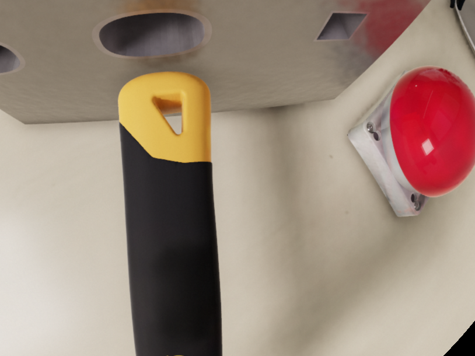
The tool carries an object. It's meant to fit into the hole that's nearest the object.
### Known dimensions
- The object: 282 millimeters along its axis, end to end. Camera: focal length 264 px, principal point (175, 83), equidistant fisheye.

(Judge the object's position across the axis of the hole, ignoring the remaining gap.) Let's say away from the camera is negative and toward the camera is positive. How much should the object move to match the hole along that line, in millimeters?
+20.6 mm
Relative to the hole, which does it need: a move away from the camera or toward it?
toward
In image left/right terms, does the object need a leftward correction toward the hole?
Yes
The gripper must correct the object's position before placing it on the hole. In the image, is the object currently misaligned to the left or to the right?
To the right
